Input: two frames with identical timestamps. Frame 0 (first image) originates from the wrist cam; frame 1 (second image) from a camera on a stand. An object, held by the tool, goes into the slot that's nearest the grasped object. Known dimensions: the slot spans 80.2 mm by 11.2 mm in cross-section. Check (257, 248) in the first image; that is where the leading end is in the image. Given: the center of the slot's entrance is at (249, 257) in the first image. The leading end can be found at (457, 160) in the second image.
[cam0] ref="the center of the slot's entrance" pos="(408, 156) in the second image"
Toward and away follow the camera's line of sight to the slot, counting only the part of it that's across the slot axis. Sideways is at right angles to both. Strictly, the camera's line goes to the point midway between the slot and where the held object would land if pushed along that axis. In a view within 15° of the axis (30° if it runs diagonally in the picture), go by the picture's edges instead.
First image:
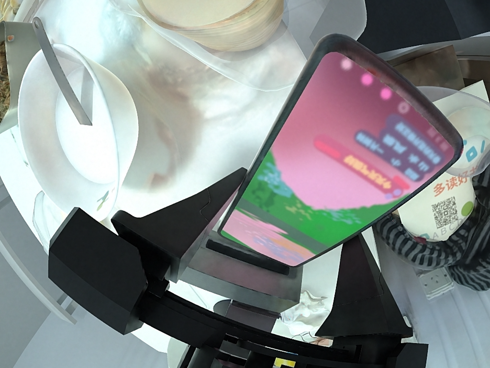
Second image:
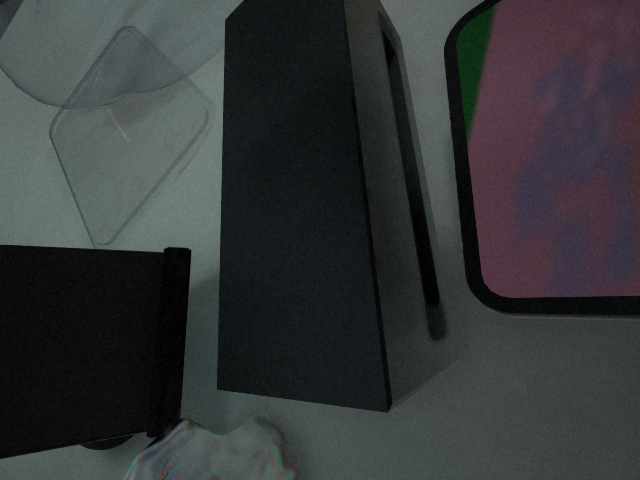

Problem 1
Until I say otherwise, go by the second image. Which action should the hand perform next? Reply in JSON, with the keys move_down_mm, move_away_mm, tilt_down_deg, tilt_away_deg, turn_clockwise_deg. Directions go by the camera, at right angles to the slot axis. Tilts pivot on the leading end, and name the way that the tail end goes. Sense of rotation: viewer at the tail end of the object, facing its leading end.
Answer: {"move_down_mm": -5.5, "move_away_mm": -3.2, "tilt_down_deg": 0, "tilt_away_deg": 9, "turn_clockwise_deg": -3}

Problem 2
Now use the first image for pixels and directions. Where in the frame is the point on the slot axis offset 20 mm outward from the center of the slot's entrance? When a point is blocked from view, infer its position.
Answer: (256, 247)

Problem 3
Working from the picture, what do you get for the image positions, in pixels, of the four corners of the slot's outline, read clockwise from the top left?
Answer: (209, 237), (289, 265), (288, 276), (204, 247)

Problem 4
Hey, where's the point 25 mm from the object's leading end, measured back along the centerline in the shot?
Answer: (269, 238)

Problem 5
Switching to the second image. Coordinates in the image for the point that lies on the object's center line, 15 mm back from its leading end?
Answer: (526, 137)

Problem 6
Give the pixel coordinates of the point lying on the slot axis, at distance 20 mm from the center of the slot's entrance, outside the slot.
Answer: (492, 123)

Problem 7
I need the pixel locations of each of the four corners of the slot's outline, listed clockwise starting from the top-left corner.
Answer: (381, 27), (396, 52), (440, 307), (426, 307)

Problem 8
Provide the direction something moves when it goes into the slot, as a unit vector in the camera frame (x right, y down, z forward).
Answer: [-0.80, 0.21, 0.57]

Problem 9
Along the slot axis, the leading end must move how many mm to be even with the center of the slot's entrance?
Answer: 10.7 mm

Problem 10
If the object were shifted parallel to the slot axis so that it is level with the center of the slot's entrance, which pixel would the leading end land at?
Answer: (417, 174)

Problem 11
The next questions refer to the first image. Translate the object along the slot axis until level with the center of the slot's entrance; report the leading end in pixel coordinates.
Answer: (253, 254)

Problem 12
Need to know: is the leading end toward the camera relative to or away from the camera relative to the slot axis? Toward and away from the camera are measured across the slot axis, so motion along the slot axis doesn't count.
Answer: Away

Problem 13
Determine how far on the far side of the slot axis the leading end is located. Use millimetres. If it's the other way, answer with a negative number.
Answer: 6.2
